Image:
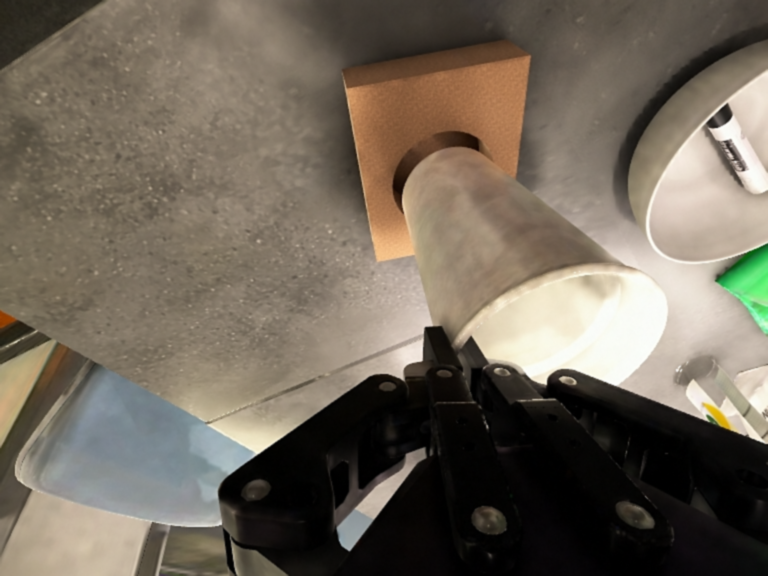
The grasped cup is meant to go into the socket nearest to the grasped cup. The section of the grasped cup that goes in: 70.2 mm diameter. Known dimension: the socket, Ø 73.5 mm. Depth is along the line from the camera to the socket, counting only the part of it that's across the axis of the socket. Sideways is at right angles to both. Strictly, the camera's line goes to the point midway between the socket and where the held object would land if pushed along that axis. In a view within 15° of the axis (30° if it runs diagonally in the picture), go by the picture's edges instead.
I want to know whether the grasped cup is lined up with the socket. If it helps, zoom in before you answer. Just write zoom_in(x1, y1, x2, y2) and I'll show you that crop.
zoom_in(340, 60, 740, 460)
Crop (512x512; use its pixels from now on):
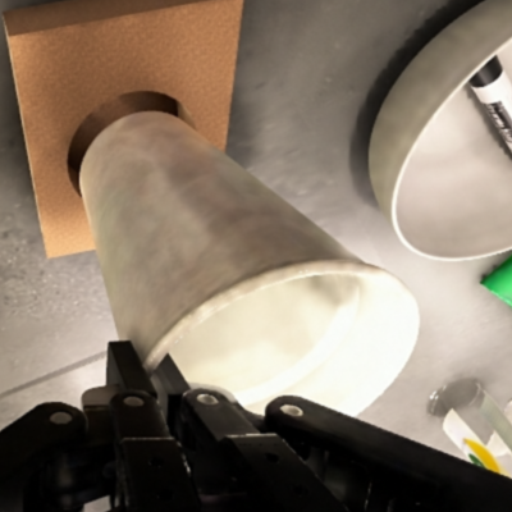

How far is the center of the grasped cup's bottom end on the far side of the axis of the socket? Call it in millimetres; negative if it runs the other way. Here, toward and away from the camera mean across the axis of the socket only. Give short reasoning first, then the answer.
Leading end at (139, 170), socket at (132, 156)
Gap along the axis ≈ 16.3 mm
Pushed straight in, it lands at (131, 155)
Its miss has a component of 1.6 px closer to the camera
Scale that way ≈ 1.53 px/mm
Offset = 1.6 / 1.53 = 1.0 mm
Final answer: -1.0

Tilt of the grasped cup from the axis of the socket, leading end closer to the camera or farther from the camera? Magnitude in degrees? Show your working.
If it were straight, the grasped cup would be seen about 35° from end-on
It's seen about 32° from end-on
Its tail end leans 35 - 32 = 3° closer to the camera, so its leading end points farther from the camera
Final answer: 3 degrees farther

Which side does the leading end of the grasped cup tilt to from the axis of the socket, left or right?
left
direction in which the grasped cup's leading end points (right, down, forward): [-0.17, -0.63, 0.76]
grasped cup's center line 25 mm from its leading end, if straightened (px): (152, 197)
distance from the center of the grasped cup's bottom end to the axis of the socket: 1.1 mm
